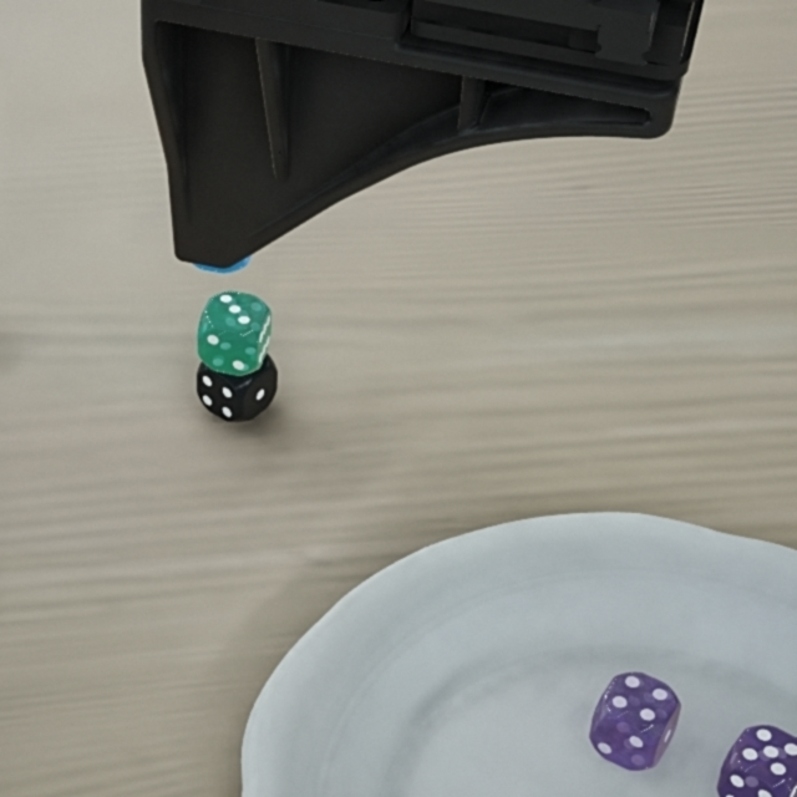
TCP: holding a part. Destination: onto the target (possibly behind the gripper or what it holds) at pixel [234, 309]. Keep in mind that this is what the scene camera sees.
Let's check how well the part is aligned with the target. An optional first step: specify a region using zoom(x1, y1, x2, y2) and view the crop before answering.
zoom(150, 190, 300, 340)
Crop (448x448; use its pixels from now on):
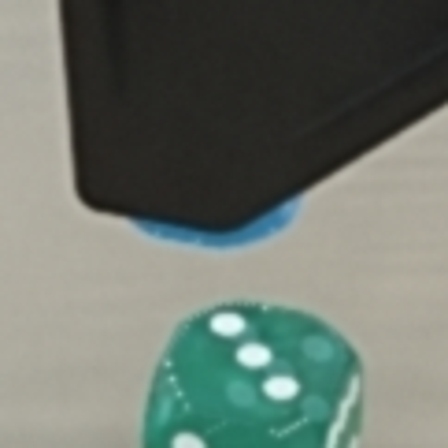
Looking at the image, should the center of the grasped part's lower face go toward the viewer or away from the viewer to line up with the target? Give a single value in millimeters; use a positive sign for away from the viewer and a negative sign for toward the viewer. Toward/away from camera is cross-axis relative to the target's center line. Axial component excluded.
-1.1
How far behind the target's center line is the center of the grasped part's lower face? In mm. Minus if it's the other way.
1.1
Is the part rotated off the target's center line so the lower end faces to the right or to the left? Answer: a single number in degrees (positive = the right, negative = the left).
1
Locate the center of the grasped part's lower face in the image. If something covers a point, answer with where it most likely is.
[211, 193]
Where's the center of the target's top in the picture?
[254, 355]
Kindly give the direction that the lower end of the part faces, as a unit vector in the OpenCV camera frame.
[-0.05, 0.74, 0.67]
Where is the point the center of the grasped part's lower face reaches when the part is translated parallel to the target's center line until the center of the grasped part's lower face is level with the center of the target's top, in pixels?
[211, 346]
